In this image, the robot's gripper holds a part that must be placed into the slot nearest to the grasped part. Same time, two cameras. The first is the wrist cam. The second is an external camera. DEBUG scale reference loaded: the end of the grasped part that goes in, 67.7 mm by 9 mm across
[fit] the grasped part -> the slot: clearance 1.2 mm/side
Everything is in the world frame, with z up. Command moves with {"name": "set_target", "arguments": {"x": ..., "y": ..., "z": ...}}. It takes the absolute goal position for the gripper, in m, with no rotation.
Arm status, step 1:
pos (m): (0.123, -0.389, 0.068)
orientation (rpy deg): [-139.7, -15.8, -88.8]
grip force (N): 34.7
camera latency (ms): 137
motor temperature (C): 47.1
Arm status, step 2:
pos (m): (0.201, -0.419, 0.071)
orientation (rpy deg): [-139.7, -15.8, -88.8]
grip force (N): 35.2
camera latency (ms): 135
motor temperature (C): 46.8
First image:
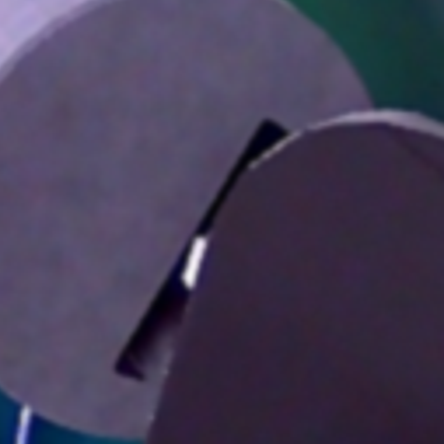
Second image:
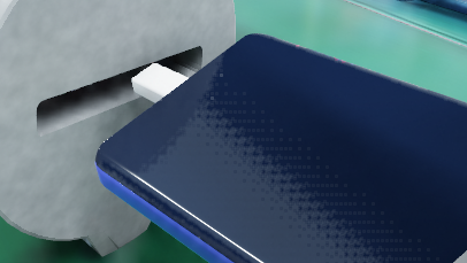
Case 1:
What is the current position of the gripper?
(0.201, -0.419, 0.071)

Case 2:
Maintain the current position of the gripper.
{"name": "set_target", "arguments": {"x": 0.201, "y": -0.419, "z": 0.071}}
